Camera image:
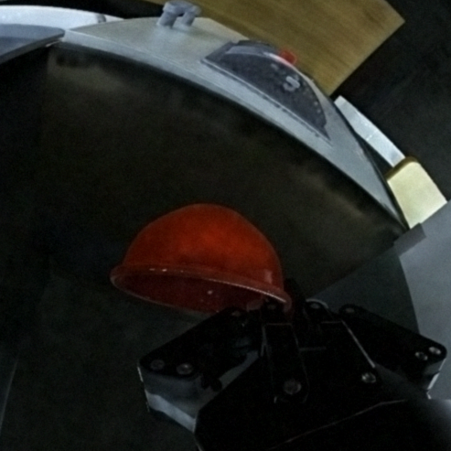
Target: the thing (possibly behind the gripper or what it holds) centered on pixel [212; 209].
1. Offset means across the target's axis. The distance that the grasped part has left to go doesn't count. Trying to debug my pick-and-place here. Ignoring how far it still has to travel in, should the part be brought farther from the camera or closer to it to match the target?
Farther
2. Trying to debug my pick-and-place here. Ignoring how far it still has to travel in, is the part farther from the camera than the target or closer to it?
Closer
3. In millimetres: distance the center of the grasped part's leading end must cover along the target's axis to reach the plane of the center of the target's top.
14.7 mm
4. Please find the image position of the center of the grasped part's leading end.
(212, 222)
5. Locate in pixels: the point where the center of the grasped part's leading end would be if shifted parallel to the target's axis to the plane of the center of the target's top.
(215, 208)
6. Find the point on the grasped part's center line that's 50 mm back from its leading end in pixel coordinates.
(199, 295)
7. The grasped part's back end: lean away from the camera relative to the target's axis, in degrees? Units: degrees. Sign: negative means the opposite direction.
18
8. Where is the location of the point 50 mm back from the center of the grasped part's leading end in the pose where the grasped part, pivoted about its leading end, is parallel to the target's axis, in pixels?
(199, 285)
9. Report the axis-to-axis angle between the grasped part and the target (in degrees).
18°
